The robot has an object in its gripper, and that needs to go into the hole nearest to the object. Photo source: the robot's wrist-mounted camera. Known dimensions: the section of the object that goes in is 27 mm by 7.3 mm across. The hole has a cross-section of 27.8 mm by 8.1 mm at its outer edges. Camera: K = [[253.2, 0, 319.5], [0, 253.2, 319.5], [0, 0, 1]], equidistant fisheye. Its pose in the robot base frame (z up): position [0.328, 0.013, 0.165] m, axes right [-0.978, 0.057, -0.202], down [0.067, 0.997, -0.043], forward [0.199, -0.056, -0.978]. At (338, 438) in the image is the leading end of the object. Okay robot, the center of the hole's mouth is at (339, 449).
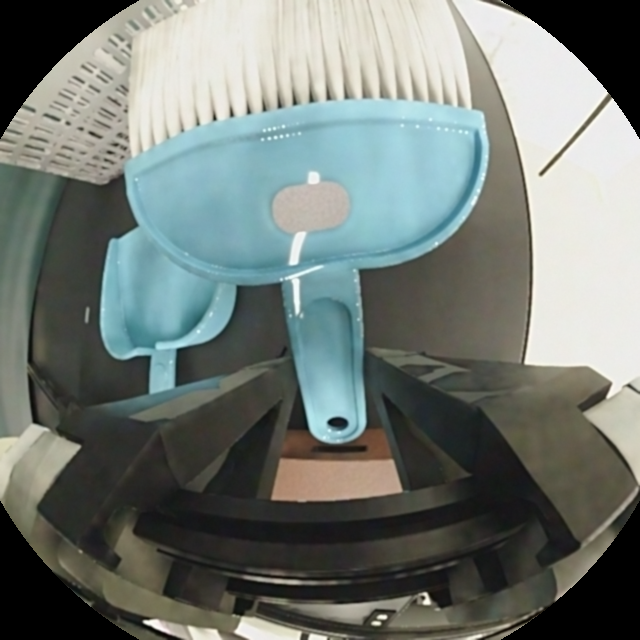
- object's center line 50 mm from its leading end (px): (330, 360)
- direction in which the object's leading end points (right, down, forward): [0.10, 0.90, 0.43]
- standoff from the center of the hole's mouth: 7.0 mm
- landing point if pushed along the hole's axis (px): (339, 450)
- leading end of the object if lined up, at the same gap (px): (338, 437)

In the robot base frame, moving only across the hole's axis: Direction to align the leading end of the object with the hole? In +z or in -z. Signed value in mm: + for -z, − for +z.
+1.7

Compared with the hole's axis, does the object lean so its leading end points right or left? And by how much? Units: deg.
right, 1°

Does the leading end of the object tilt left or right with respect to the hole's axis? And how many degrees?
right, 1°

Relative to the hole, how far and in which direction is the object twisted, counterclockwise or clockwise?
It's twisted 9° counterclockwise.

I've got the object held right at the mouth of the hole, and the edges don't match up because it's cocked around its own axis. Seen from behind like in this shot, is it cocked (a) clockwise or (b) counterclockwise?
b

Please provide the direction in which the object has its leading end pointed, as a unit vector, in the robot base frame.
[0.04, 0.88, -0.48]

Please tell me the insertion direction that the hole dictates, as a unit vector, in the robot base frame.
[-0.02, 1.00, 0.00]

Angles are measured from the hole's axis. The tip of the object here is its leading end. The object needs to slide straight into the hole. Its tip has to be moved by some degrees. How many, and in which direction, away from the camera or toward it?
29 degrees, toward the camera.

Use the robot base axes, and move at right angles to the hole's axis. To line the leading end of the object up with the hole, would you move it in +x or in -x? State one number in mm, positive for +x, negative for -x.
+0.2
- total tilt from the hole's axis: 29°
